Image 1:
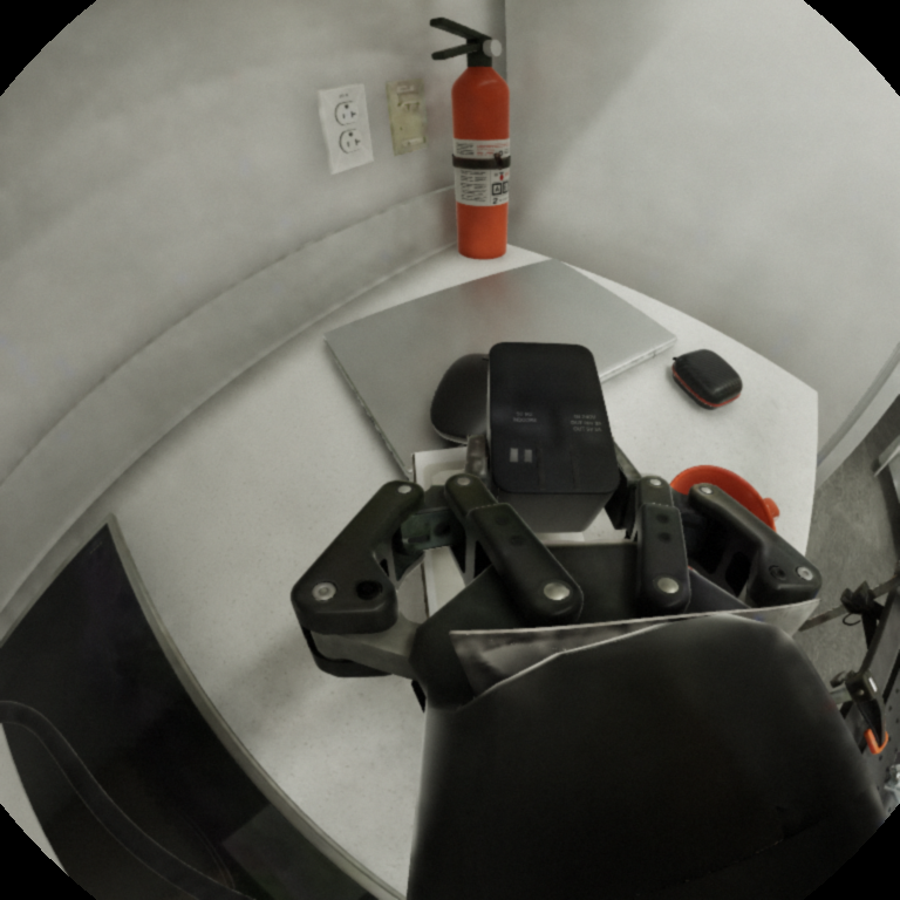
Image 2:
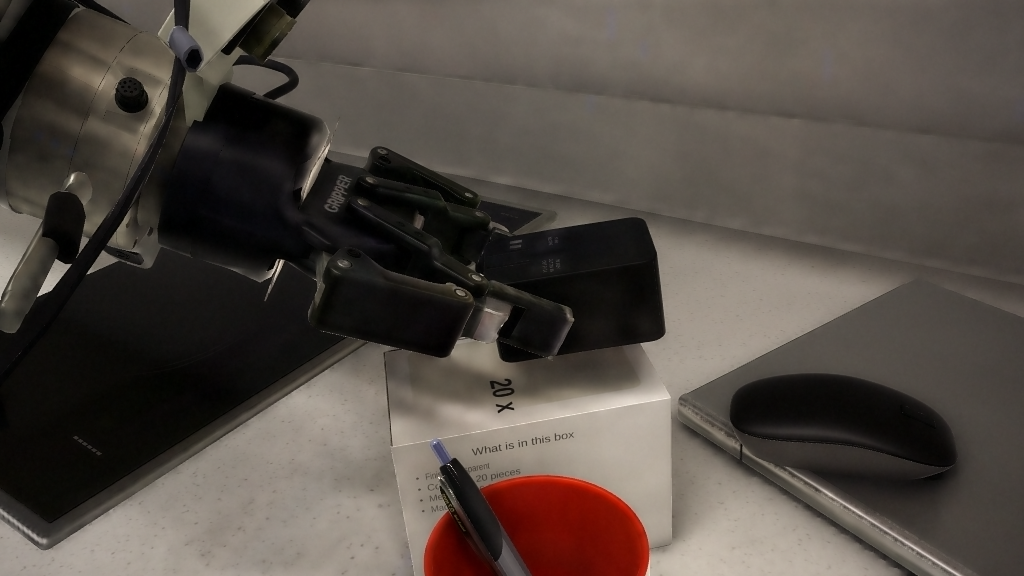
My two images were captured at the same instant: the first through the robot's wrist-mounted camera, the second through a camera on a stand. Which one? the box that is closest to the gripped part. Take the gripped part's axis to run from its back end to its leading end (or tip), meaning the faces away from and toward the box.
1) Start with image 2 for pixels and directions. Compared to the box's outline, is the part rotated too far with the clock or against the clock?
with

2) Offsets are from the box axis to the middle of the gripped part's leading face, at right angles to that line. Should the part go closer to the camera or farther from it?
Farther

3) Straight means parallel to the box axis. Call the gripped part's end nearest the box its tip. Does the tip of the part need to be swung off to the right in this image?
No.

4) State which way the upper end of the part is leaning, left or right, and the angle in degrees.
Left, 5 degrees

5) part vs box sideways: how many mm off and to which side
31 mm, right

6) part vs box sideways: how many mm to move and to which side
31 mm, left
